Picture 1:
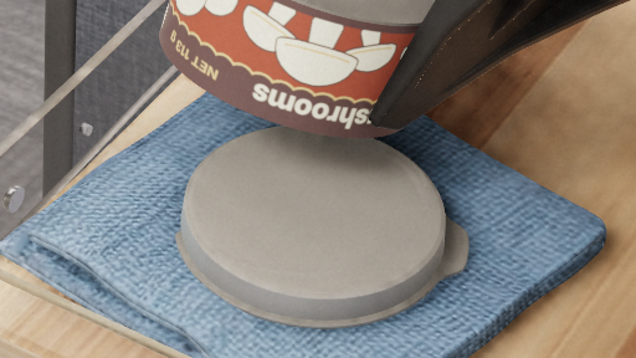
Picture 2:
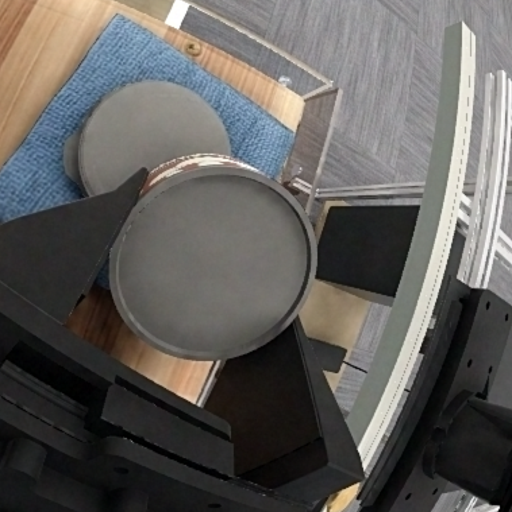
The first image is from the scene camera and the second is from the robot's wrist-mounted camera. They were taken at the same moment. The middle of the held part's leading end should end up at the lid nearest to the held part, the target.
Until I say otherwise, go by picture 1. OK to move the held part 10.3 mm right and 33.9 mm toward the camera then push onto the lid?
No. Tilt the held part's back end 12 deg left and 15 deg toward the camera, pivoting on its leading end. Then make that move, and guide it straight on.
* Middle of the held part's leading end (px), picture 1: [286, 71]
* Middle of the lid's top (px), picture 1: [315, 205]
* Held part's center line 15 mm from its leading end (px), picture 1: [305, 16]
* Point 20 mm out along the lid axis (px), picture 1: [323, 141]
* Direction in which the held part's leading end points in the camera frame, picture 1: [-0.31, 0.86, 0.41]
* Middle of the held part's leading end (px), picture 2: [202, 240]
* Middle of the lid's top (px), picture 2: [160, 154]
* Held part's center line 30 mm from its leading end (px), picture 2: [217, 273]
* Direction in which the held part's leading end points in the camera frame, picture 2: [-0.06, -0.31, 0.95]
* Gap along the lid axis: 12.9 mm
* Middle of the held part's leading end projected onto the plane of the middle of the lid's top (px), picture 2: [190, 238]
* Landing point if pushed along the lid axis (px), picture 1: [282, 112]
